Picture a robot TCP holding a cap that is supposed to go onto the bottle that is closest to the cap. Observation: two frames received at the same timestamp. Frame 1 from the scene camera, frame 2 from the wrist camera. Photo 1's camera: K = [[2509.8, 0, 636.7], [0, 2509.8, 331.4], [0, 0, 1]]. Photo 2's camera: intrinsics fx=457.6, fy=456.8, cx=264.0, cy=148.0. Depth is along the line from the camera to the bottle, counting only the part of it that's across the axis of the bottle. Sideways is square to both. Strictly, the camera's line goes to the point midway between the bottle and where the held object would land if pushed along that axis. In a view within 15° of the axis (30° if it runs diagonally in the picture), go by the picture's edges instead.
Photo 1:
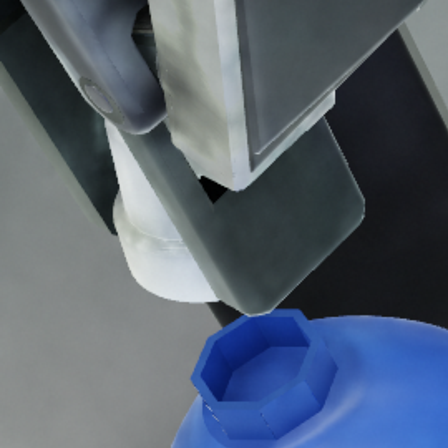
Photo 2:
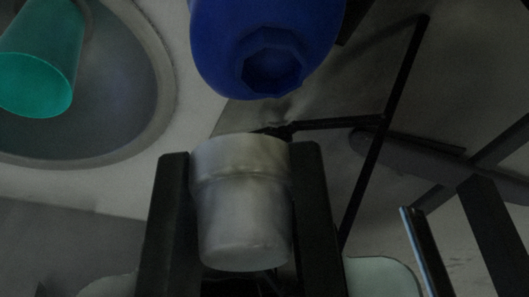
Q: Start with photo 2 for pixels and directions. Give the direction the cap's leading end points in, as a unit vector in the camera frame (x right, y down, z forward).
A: [-0.04, -0.87, 0.48]
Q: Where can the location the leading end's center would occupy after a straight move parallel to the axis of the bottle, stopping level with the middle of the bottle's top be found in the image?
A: (240, 80)
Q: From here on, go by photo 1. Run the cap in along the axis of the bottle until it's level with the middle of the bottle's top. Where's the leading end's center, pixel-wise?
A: (300, 373)
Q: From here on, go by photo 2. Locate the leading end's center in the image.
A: (243, 159)
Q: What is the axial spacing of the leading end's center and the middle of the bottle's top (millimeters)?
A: 27
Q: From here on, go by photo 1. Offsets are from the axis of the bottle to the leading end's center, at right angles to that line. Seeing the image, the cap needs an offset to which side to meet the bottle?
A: The left
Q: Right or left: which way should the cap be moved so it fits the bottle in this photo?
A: left
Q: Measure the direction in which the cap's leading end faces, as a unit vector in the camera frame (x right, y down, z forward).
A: [0.12, 0.75, 0.65]
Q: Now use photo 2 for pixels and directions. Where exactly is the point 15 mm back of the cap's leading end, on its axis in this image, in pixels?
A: (245, 221)
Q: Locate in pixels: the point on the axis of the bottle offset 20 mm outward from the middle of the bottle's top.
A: (277, 127)
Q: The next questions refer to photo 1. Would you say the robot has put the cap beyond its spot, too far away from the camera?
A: No
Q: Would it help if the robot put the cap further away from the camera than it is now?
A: Yes
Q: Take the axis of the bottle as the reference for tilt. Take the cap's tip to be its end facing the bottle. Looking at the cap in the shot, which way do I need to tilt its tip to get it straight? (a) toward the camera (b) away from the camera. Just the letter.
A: b
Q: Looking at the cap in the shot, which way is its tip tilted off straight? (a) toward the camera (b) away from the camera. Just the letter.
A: a
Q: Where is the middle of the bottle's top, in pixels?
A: (254, 358)
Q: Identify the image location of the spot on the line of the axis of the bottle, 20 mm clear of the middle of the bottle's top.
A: (197, 265)
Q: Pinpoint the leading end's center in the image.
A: (221, 242)
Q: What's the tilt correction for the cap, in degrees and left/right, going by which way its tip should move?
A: 12° right
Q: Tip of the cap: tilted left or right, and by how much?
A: Left by 12°
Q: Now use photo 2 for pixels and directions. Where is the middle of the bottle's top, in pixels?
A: (271, 72)
